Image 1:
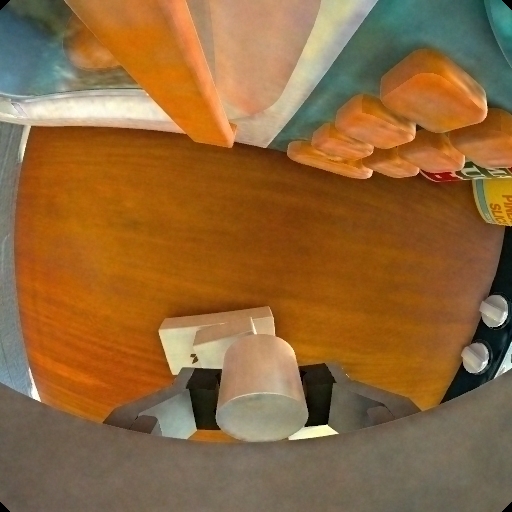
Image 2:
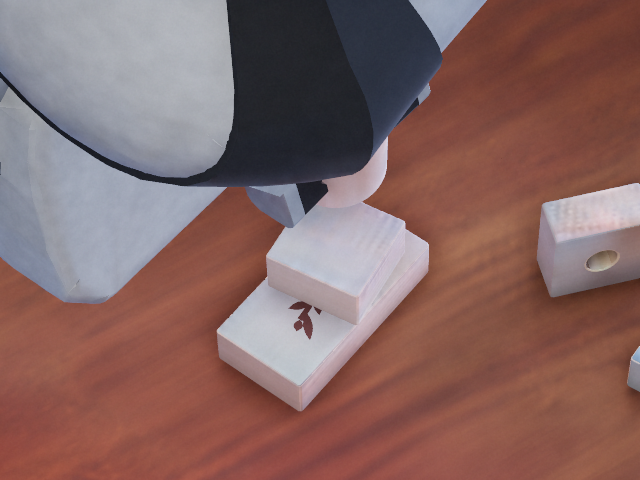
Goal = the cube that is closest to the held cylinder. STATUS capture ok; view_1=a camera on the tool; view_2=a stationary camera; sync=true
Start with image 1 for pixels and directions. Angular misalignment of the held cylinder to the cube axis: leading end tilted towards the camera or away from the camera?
Towards
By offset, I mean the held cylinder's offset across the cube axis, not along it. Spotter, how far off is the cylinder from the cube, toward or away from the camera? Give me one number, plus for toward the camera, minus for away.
+10.3 mm
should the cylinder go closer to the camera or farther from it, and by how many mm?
farther from the camera, 10.3 mm
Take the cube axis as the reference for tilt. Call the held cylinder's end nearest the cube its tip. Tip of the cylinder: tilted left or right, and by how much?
Right by 5°
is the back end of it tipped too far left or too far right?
left
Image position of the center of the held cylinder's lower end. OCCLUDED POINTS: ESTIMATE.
(259, 362)
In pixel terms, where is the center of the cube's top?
(232, 363)
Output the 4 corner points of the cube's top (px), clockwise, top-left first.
(191, 346), (253, 329), (270, 378), (213, 392)
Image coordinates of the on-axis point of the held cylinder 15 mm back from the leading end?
(260, 388)
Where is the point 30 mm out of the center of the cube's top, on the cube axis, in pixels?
(233, 409)
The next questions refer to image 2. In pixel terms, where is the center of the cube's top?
(335, 238)
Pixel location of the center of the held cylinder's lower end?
(335, 163)
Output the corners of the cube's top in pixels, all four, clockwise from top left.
(314, 180), (407, 220), (357, 298), (263, 256)
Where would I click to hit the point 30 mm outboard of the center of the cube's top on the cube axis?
(334, 176)
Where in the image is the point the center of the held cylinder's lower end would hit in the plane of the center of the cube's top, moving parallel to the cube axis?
(336, 192)
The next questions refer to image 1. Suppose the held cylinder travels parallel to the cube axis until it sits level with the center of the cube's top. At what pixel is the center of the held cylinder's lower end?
(256, 343)
